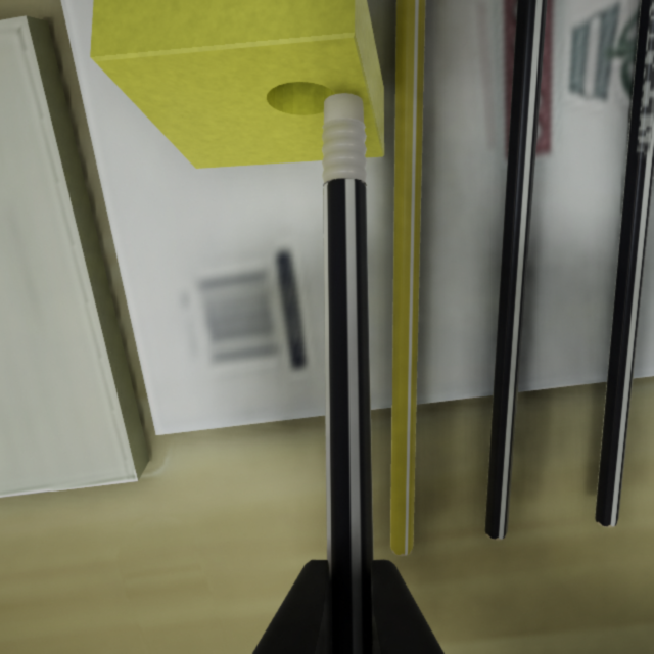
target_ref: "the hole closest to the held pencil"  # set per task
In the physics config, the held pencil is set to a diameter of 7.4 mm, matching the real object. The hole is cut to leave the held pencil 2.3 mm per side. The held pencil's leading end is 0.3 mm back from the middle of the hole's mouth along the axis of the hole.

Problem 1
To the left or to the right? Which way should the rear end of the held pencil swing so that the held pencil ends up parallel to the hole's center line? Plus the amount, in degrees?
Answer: Left, 1°

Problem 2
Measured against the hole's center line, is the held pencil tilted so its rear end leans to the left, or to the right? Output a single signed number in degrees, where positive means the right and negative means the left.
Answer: 1

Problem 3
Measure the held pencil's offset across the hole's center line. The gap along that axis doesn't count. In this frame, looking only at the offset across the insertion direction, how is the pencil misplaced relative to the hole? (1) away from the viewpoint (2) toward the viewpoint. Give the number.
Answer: 2

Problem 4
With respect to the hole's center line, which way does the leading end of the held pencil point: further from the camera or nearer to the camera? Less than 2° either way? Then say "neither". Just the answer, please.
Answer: neither

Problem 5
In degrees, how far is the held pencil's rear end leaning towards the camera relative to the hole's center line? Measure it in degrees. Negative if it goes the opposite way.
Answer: 0

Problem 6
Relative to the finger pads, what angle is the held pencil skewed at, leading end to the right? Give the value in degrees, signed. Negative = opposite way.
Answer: 0
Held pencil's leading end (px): [343, 99]
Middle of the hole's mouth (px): [301, 99]
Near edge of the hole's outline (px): [300, 81]
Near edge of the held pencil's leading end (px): [344, 89]
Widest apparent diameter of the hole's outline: 71 px
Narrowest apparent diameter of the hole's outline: 33 px
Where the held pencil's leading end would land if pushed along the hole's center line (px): [343, 97]
